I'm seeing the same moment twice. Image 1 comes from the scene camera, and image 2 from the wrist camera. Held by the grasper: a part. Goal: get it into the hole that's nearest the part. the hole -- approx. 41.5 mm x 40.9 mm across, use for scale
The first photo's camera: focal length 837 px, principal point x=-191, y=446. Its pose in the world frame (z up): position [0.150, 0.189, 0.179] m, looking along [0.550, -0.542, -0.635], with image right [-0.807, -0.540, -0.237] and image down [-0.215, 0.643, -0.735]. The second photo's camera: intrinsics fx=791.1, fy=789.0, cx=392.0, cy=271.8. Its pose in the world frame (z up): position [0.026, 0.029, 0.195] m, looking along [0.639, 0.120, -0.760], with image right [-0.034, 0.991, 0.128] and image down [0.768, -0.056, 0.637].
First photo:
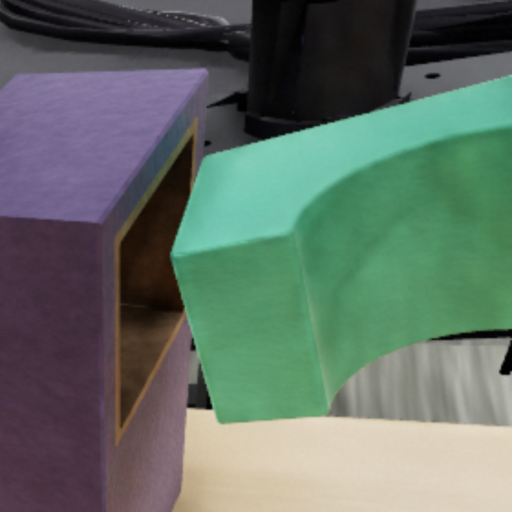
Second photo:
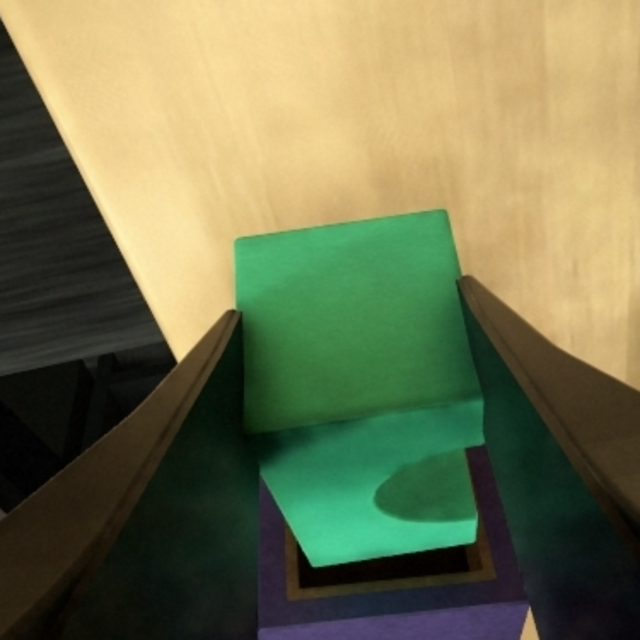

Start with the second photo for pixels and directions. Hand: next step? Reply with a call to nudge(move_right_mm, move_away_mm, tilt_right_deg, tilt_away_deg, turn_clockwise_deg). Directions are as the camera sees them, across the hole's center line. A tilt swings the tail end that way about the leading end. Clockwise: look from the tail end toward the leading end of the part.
nudge(-0.3, 0.2, 5, 16, 0)
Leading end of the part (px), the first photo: x=209, y=288
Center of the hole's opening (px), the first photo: x=156, y=283
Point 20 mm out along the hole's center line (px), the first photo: x=272, y=295
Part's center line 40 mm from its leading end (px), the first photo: x=486, y=241
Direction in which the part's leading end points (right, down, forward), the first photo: [-0.78, 0.07, 0.63]
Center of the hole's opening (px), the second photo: x=381, y=500
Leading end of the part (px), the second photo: x=383, y=477
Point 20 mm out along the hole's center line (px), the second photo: x=383, y=448
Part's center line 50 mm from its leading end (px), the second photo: x=366, y=381
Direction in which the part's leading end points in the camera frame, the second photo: [0.06, 0.56, 0.82]
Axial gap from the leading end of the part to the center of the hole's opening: 0.0095 m
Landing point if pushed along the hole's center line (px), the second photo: x=382, y=501
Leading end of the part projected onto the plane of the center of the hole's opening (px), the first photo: x=156, y=283
